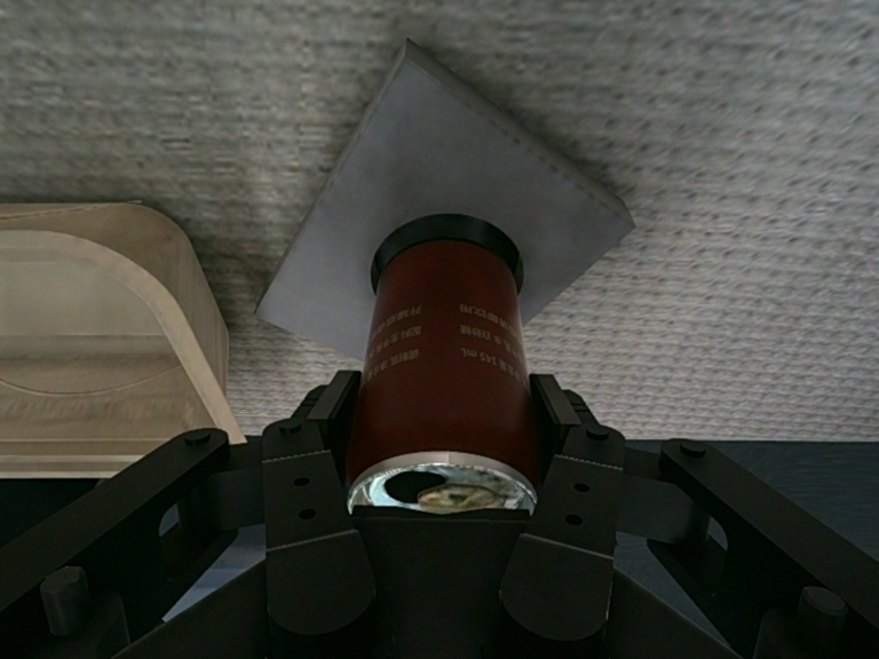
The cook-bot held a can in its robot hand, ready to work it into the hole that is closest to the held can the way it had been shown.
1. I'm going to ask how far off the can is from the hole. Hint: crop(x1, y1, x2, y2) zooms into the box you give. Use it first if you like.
crop(170, 179, 650, 659)
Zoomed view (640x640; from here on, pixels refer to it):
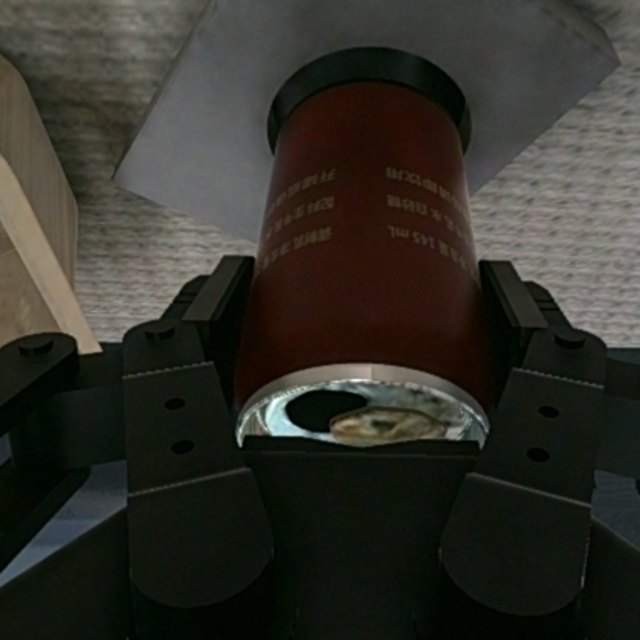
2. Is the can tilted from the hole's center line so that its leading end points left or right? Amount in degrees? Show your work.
Leading end at (368, 153)
50 mm back along its center line: (365, 291)
If it were straight, that would be at (371, 293)
The difference has a component of 5.6 px left
At about 4.31 px/mm, that's 5.6 / 4.31 = 1.3 mm
Its tail end leans asin(1.3 / 50) = 1° that way, so its leading end points right
Final answer: right, 1°
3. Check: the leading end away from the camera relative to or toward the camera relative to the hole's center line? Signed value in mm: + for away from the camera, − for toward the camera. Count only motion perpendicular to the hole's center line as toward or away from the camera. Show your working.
Leading end at (368, 153), hole at (369, 135)
Gap along the axis ≈ 1.2 mm
Pushed straight in, it lands at (368, 150)
Its miss has a component of 15.3 px away from the camera
Scale that way ≈ 2.71 px/mm
Offset = 15.3 / 2.71 = 5.6 mm
Final answer: 5.6
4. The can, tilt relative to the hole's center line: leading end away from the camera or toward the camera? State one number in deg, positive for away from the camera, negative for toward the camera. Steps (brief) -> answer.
Leading end at (368, 153)
50 mm back along its center line: (365, 291)
If it were straight, that would be at (371, 293)
The difference has a component of 2.3 px toward the camera
At about 2.64 px/mm, that's 2.3 / 2.64 = 0.9 mm
Its tail end leans asin(0.9 / 50) = 1° that way, so its leading end points away from the camera
Final answer: 1
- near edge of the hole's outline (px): (367, 46)
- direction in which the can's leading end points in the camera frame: [0.02, -0.69, 0.72]
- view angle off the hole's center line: 39°
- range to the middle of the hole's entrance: 18.6 cm
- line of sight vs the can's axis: 40°
